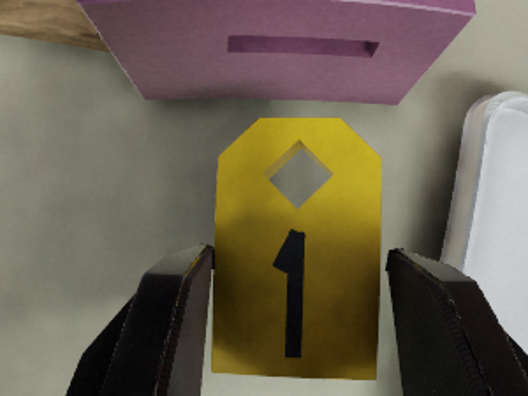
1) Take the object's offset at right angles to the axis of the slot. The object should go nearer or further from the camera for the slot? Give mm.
Further, 3 mm.
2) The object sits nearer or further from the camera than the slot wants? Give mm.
Nearer, 3 mm.
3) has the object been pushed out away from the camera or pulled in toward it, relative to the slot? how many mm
pulled in toward the camera, 3 mm
